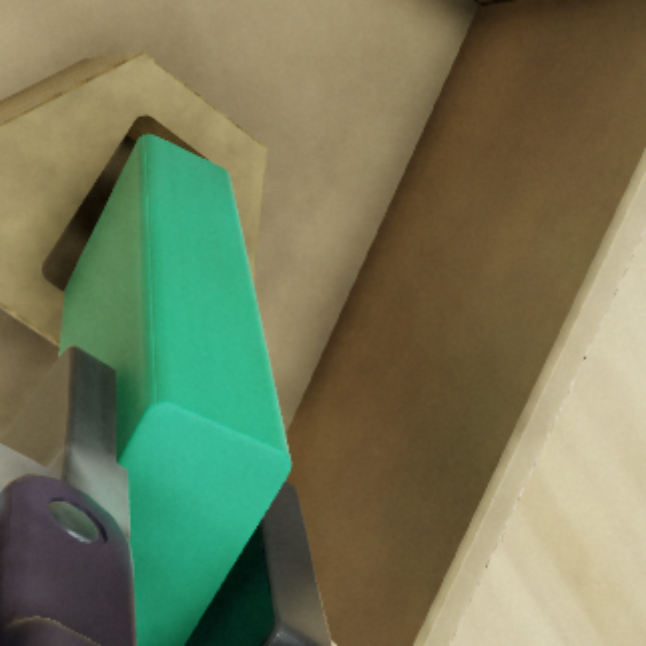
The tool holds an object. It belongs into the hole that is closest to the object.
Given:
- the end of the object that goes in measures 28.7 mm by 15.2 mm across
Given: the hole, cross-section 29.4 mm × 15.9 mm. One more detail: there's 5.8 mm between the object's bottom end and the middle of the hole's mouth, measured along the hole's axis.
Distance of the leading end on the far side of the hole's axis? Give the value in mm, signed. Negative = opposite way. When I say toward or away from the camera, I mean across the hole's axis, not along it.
1

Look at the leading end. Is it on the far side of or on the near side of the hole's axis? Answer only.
Far side

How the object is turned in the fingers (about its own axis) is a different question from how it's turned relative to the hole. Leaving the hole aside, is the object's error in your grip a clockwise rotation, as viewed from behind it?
No

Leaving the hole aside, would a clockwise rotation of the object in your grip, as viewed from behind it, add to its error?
No

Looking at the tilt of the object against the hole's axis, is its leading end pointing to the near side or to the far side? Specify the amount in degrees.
Far side, 13 degrees

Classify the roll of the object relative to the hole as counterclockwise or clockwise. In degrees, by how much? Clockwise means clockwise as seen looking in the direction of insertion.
Counterclockwise, 11 degrees

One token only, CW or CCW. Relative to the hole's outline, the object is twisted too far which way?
CCW

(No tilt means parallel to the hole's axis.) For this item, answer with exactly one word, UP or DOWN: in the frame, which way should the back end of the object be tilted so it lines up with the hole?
UP

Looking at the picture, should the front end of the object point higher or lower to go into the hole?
lower
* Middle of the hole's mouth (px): (130, 221)
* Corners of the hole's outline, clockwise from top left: (141, 109), (221, 169), (118, 329), (36, 273)
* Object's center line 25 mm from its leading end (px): (148, 297)
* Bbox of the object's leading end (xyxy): [60, 128, 235, 335]
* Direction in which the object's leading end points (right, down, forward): [0.01, -0.50, 0.87]
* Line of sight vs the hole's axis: 18 degrees
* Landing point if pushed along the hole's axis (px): (134, 232)
